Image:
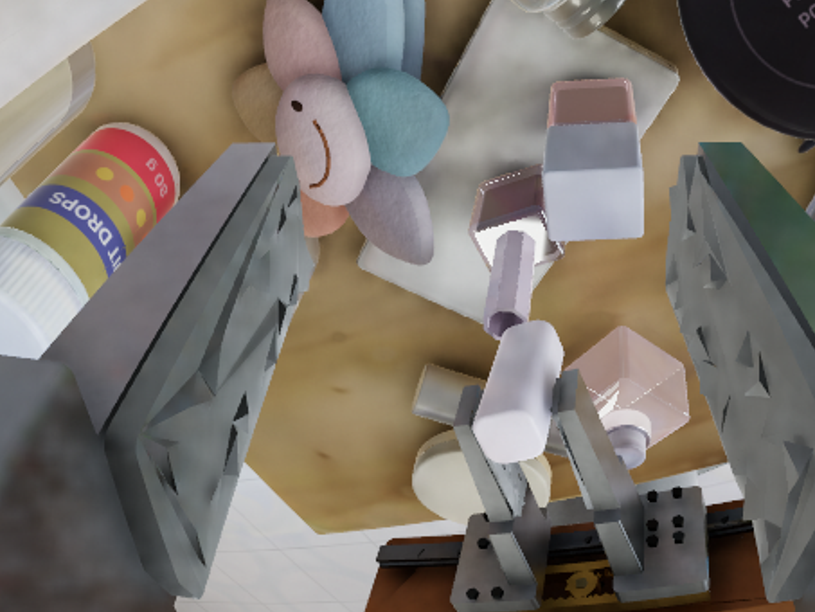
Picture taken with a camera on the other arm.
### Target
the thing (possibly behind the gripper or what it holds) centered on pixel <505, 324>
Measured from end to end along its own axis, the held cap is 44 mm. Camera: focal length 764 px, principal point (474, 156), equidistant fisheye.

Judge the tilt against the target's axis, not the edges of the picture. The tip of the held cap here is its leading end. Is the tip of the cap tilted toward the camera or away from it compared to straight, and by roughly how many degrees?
Away from the camera, 11°

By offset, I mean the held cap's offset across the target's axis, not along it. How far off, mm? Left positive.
-8.9 mm

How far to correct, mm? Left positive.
8.9 mm

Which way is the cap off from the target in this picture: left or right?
right

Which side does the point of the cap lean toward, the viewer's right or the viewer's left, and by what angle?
The viewer's right, 5°

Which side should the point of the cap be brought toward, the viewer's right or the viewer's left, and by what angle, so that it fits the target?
The viewer's left, 5°

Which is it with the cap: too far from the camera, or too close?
Too close to the camera, 1.6 mm.

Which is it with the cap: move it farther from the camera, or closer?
Move it farther from the camera, 1.6 mm.
